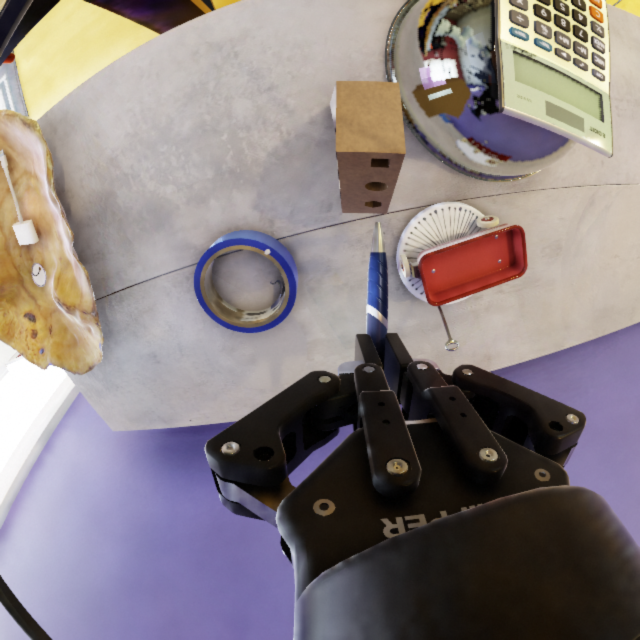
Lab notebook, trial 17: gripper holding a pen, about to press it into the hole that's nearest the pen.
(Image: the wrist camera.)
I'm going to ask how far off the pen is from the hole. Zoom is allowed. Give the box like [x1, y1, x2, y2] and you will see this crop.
[270, 140, 450, 320]
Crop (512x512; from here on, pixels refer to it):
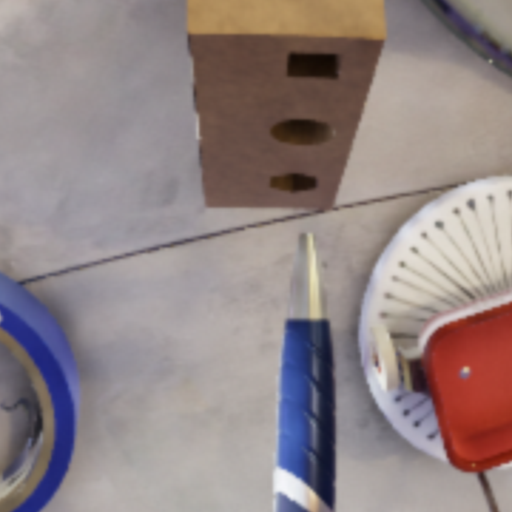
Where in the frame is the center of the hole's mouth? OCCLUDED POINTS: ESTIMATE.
[302, 132]
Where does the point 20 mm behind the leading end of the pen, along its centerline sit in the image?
[307, 344]
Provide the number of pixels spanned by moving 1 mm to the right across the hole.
5.2
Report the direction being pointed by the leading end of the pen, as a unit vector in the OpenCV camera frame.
[-0.01, -0.98, -0.20]
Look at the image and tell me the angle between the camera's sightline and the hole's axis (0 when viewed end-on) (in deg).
65.7
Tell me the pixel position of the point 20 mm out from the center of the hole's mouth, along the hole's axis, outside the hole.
[304, 229]
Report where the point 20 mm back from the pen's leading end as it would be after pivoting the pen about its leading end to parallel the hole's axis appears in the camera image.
[307, 341]
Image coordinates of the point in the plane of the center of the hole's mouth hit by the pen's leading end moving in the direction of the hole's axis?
[305, 121]
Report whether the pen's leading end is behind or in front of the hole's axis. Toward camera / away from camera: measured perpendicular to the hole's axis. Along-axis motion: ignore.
In front
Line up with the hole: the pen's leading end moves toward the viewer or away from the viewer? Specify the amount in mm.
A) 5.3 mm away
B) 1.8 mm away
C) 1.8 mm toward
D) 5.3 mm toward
A
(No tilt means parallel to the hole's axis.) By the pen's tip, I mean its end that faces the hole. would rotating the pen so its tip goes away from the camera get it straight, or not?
yes
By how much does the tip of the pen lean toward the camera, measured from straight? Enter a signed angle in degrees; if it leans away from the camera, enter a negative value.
11.7°
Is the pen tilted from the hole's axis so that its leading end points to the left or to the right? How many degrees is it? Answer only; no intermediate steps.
0.0 degrees
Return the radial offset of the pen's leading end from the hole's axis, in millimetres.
5.3
